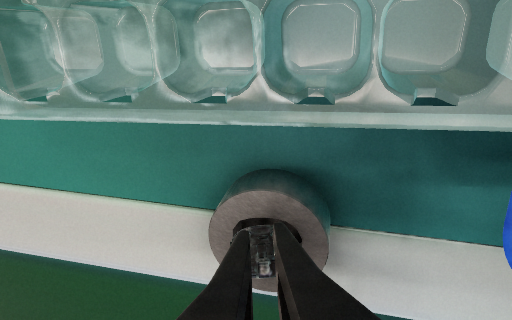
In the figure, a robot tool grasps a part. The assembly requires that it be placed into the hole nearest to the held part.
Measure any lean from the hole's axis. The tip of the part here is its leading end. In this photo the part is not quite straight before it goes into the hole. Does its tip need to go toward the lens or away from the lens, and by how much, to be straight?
Toward the lens, 12°
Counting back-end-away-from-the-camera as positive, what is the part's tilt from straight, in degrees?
-12 degrees
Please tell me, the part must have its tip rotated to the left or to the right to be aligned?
To the right.
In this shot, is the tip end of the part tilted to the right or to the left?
It's tilted to the left.
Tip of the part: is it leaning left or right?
Left.
